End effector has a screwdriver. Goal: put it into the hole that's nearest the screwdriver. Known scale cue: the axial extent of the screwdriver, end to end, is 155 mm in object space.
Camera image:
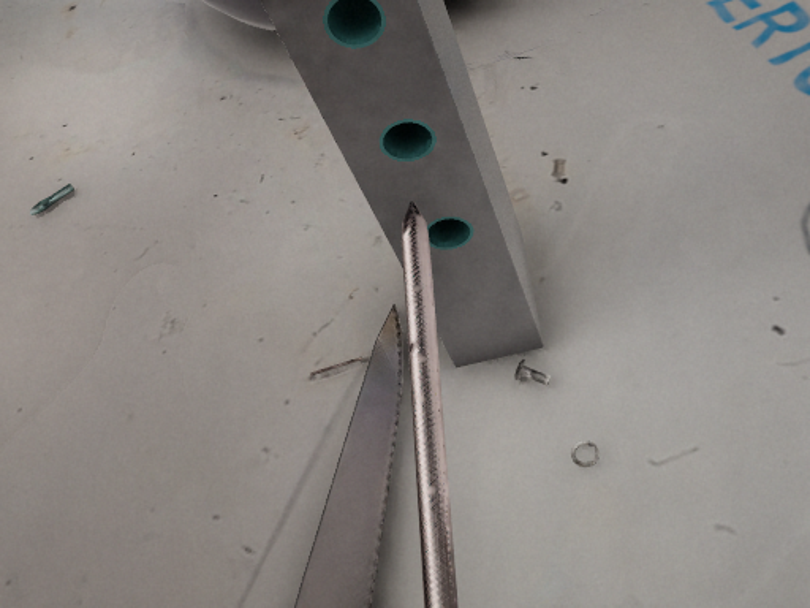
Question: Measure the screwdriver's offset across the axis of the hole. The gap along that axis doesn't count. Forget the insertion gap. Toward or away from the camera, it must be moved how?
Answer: Toward the camera
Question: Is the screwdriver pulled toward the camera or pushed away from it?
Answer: pushed
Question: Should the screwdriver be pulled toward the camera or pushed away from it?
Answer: pulled
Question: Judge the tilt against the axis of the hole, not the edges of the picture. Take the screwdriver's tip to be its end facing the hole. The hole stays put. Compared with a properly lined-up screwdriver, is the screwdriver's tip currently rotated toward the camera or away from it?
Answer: The tip is rotated 13.3° toward the camera.
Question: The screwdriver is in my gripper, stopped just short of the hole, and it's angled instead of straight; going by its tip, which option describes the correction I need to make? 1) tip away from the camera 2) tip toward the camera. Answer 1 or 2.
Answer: 1
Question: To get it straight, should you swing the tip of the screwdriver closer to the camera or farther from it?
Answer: farther
